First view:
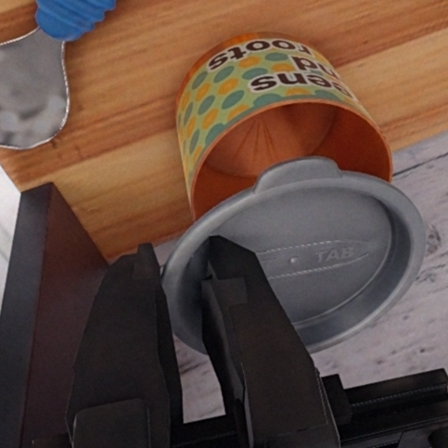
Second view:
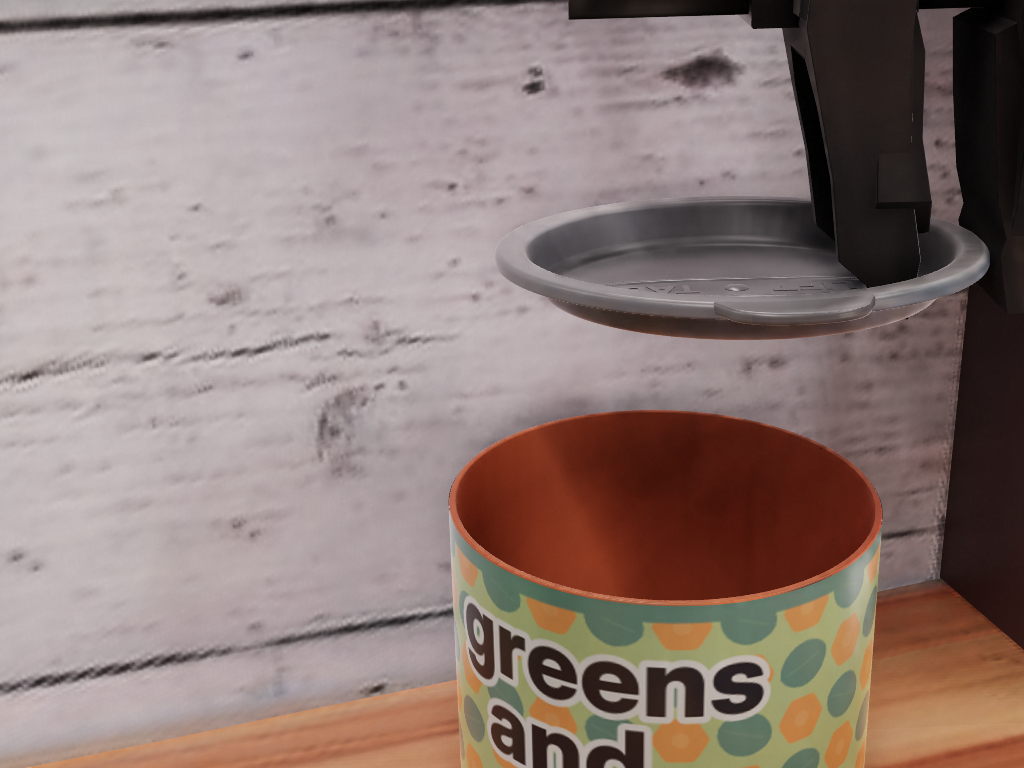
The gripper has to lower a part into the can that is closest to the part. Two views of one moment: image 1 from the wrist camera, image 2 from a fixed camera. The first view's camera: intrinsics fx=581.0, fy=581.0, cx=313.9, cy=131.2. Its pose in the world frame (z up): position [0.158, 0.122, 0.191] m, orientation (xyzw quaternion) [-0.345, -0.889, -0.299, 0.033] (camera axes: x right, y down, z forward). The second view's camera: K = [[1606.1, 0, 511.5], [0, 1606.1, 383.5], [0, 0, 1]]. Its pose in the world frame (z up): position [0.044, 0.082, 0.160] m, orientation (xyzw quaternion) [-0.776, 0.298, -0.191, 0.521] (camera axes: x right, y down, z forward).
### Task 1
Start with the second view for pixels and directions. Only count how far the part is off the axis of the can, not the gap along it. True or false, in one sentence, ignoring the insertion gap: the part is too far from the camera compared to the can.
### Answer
False, it is not too far from the camera.
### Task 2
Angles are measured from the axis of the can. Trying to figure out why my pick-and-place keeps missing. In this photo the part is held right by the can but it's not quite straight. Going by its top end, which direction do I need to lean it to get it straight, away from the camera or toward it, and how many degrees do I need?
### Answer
Toward the camera, 5°
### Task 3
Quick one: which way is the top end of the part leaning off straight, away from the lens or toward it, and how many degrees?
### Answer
Away from the lens, 5°
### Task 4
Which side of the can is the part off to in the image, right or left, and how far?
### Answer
Right, 9.4 mm
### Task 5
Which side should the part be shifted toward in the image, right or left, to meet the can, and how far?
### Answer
Left, 9.4 mm
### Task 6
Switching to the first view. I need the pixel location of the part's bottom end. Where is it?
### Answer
(293, 259)
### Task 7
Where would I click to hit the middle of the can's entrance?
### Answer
(295, 191)
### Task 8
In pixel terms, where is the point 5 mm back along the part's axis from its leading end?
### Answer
(298, 275)
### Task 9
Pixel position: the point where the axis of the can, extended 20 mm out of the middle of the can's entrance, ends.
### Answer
(313, 234)
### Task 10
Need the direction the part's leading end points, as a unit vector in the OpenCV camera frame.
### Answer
[-0.27, -0.58, 0.77]
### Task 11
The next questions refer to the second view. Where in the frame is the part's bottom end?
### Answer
(736, 291)
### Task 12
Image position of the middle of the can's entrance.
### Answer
(663, 494)
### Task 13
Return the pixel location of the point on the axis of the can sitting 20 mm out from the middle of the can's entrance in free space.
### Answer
(666, 368)
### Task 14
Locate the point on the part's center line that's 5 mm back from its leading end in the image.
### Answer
(737, 255)
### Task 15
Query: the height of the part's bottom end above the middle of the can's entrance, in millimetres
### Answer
33.0
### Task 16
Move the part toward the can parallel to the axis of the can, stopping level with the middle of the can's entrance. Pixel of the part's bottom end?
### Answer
(727, 507)
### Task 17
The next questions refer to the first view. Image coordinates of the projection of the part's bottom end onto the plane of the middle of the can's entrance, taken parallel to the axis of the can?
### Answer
(267, 182)
